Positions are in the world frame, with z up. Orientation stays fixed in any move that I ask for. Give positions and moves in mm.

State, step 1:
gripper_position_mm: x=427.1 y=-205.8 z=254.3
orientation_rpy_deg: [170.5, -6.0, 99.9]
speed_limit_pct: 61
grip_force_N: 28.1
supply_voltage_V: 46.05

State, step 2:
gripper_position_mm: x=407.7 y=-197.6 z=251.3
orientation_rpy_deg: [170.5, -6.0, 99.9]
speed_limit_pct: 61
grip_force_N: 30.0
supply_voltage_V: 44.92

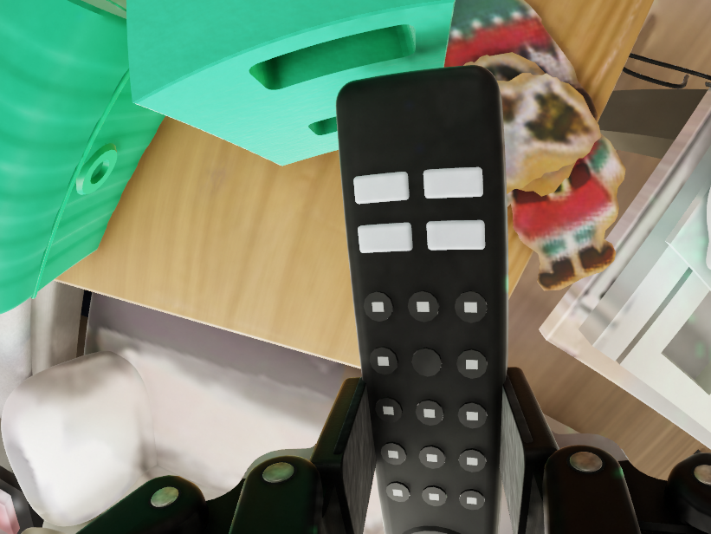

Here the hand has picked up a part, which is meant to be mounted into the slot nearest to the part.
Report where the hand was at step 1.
x=427.1 y=-205.8 z=254.3

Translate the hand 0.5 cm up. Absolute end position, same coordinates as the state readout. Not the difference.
x=407.7 y=-197.6 z=256.3
